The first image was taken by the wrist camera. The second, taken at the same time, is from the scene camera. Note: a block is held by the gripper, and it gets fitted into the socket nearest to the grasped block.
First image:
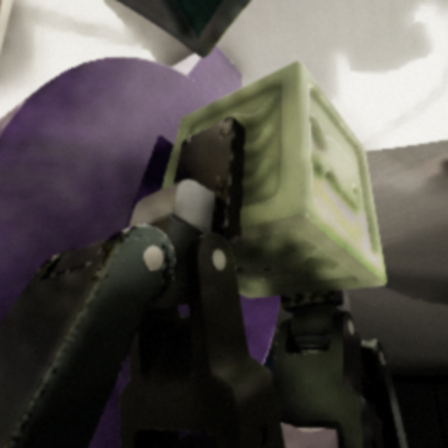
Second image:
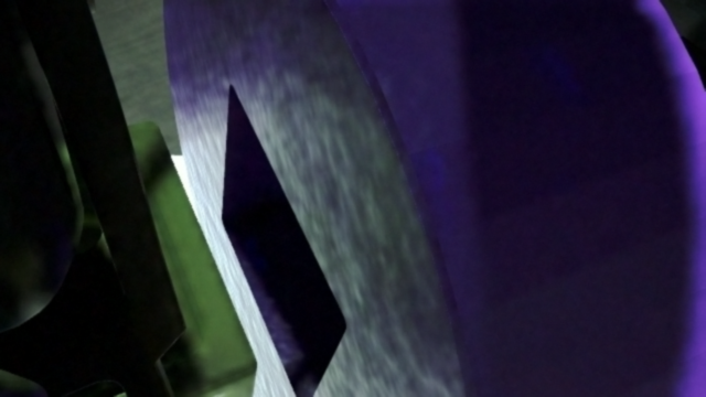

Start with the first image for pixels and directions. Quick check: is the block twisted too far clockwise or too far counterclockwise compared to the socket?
counterclockwise
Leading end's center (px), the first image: (213, 207)
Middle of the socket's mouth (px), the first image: (188, 221)
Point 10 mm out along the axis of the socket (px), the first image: (206, 217)
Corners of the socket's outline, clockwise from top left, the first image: (159, 133), (237, 195), (218, 313), (110, 264)
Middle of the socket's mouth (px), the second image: (269, 260)
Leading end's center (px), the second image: (205, 296)
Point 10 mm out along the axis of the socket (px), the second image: (224, 275)
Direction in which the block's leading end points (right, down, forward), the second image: [0.88, -0.28, 0.37]
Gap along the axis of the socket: 14.7 mm
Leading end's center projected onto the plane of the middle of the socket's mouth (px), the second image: (272, 273)
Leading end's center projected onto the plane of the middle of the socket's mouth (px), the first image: (186, 214)

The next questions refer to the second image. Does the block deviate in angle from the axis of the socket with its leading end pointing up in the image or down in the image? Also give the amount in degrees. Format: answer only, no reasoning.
Up, 1°
